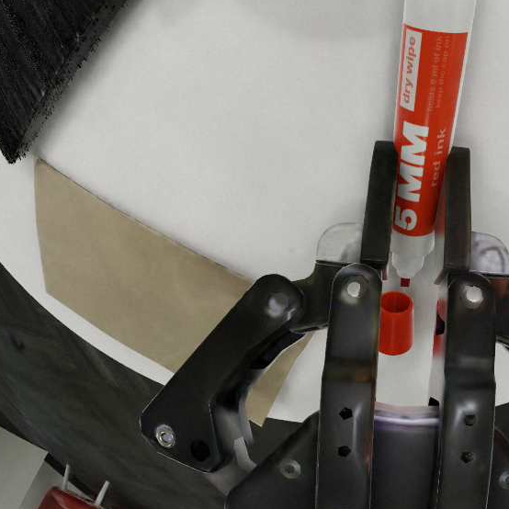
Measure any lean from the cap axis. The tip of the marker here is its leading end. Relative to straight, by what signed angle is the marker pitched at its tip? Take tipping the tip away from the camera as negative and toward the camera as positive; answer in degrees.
-8°
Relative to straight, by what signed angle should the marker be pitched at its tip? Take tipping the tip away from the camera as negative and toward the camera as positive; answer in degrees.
+8°
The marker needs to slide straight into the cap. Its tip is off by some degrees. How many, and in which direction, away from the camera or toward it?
8 degrees, away from the camera.
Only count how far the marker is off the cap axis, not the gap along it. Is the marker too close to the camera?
Yes.
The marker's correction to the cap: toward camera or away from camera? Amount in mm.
Away from camera, 3 mm.
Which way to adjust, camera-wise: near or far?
Far.
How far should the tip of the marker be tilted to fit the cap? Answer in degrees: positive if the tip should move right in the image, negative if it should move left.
+2°
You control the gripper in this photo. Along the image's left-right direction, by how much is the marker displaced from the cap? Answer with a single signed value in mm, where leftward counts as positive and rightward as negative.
-3 mm
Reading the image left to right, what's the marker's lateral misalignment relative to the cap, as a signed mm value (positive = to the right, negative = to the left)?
+3 mm
